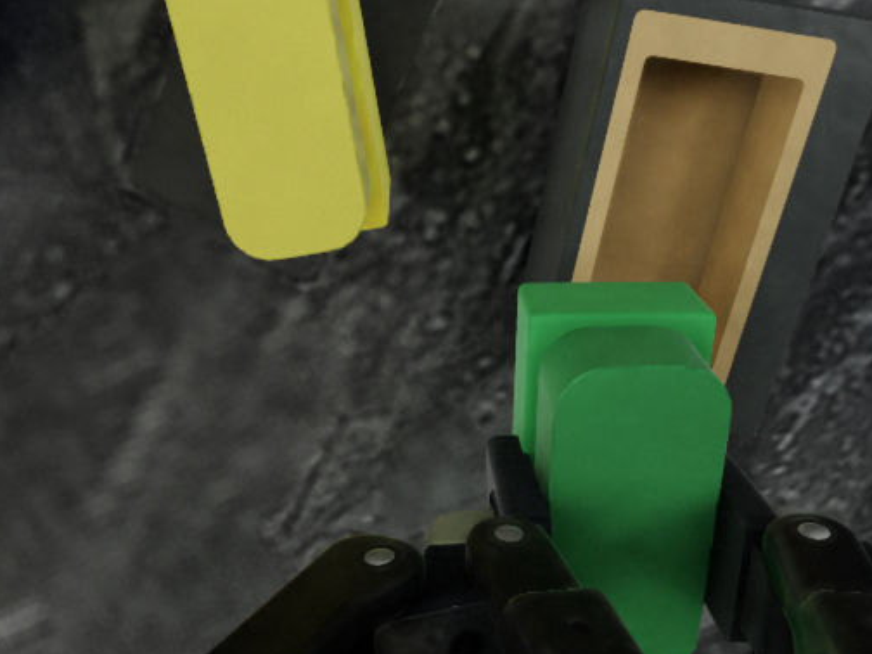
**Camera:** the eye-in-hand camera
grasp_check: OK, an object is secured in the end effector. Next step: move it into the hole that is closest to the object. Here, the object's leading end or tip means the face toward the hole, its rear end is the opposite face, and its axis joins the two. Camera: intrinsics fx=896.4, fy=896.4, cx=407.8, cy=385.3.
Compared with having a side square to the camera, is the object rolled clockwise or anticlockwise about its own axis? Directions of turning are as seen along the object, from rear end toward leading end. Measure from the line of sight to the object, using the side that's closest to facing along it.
Clockwise

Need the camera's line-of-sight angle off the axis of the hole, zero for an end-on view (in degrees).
23

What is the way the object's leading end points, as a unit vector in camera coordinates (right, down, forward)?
[0.01, -0.40, 0.92]

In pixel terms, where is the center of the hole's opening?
(681, 226)

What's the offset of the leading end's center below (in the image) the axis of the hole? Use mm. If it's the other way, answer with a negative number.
34.5

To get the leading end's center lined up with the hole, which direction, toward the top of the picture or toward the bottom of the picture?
Up

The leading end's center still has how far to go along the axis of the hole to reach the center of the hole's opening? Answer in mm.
27.4 mm

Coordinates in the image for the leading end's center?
(591, 434)

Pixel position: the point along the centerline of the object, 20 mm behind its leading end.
(611, 485)

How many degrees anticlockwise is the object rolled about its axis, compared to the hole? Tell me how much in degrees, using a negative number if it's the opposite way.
9

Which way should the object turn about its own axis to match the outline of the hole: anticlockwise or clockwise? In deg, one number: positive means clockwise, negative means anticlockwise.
9

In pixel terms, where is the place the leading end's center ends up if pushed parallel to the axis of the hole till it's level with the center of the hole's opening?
(568, 375)

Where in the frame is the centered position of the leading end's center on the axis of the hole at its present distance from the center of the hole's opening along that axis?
(722, 267)

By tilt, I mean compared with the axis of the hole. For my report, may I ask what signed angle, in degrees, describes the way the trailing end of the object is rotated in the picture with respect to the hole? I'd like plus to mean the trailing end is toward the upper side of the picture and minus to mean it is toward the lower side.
+2°

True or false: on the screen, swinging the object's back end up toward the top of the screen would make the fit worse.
True
